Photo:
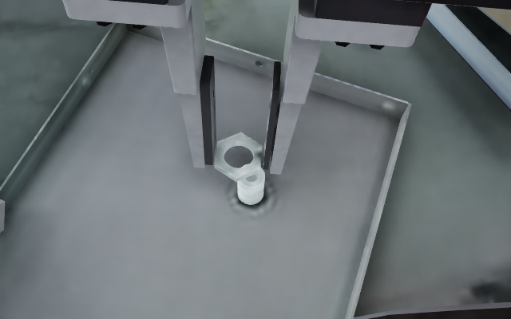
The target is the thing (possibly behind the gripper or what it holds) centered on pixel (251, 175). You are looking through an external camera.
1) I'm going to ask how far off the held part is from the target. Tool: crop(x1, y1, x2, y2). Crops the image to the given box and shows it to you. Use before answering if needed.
crop(180, 110, 280, 210)
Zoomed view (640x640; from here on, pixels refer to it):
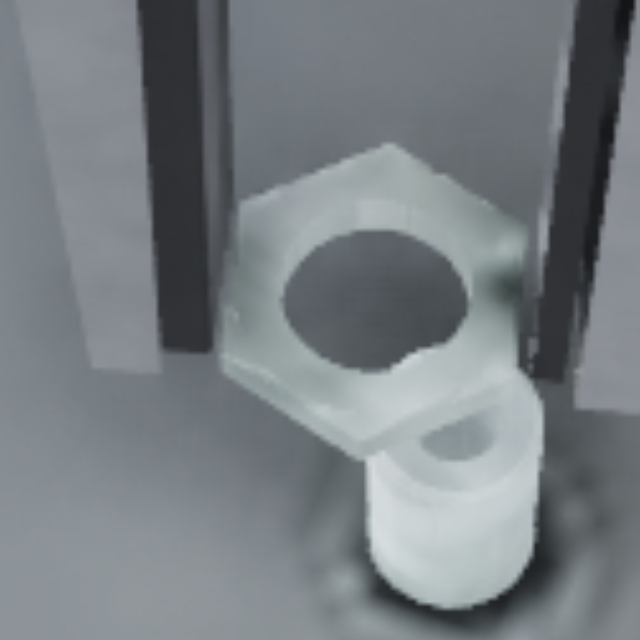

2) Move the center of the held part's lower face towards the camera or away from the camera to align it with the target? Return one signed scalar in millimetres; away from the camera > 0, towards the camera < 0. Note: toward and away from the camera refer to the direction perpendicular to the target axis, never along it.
-2

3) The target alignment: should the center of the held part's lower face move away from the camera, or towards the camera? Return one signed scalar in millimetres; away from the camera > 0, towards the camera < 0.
-2

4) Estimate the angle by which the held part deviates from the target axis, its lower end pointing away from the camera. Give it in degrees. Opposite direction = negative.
0
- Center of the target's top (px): (456, 418)
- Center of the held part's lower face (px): (375, 313)
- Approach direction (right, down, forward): [-0.02, 0.46, 0.89]
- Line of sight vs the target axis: 25°
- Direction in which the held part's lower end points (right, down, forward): [-0.03, 0.46, 0.89]
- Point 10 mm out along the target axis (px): (458, 345)
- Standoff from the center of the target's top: 9 mm
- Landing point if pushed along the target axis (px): (376, 383)
